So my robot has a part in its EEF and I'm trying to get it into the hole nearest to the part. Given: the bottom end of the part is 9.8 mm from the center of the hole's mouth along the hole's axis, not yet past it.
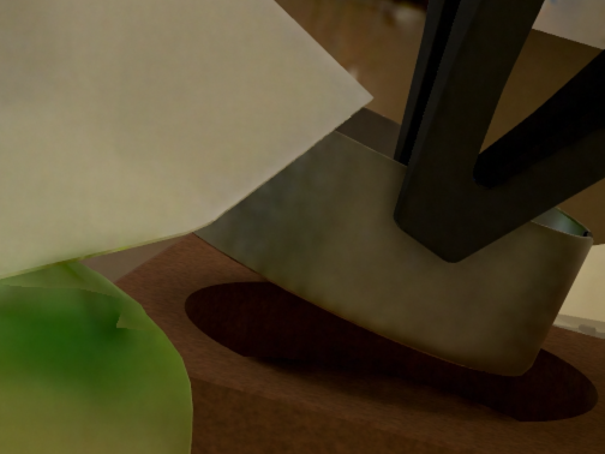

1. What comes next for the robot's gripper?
Swing the part's top 13° to the left and 5° toward the viewer, pivoting on its leading end. Shift the part 13.0 mm to the right and 1.4 mm toward the viewer. Then push it straight in.
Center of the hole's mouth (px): (391, 347)
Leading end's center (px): (337, 283)
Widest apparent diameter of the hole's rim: 424 px
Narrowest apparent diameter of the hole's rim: 103 px
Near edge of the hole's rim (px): (381, 402)
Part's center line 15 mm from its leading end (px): (371, 214)
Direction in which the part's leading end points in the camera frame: [-0.43, 0.89, 0.13]
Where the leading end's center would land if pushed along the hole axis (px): (326, 331)
